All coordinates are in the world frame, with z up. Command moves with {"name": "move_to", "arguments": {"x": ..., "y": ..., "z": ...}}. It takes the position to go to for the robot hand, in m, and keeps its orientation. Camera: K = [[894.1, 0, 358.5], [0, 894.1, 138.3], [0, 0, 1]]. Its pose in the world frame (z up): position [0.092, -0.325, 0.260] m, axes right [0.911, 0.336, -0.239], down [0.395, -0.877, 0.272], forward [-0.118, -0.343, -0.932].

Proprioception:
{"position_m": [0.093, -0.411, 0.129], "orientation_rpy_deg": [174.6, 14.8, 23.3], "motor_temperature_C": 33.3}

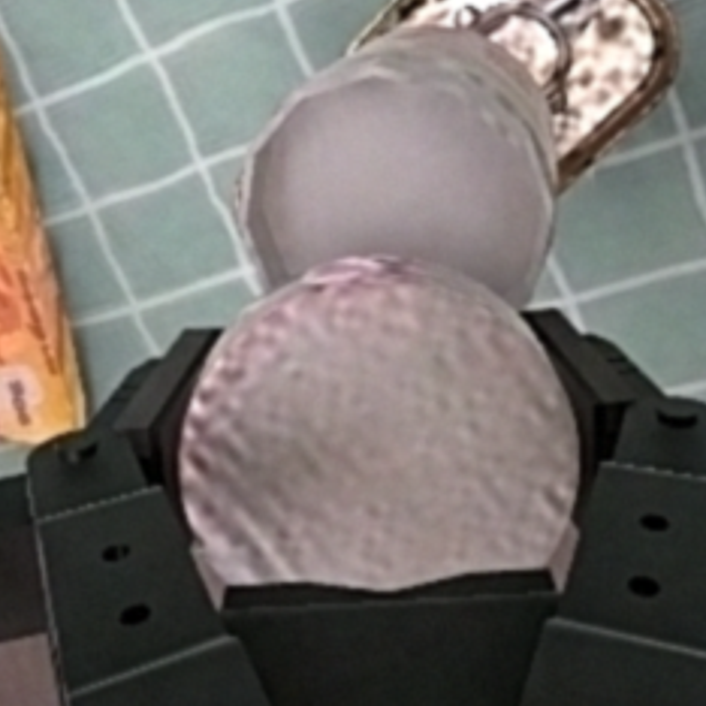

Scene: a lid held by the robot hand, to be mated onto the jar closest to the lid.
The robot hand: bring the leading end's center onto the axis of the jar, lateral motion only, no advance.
{"name": "move_to", "arguments": {"x": 0.082, "y": -0.386, "z": 0.129}}
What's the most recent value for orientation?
[174.6, 14.8, 23.3]
